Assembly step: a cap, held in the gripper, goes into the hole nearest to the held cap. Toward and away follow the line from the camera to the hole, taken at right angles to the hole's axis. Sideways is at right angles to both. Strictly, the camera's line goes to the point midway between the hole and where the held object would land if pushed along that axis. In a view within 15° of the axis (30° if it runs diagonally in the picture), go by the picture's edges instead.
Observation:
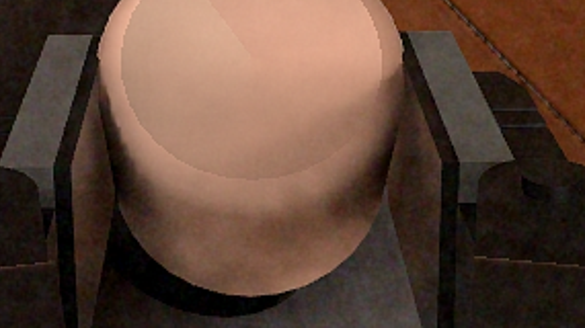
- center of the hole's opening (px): (203, 187)
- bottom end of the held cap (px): (249, 159)
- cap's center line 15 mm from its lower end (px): (250, 107)
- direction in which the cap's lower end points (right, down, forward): [0.01, 0.57, 0.82]
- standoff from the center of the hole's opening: 8.3 mm
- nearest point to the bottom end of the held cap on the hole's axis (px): (226, 153)
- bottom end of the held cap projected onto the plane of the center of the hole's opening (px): (225, 193)
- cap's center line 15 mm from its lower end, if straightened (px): (294, 93)
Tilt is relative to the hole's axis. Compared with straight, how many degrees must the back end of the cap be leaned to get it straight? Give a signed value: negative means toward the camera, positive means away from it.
+18°
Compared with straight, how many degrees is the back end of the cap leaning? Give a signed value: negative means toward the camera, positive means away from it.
-18°
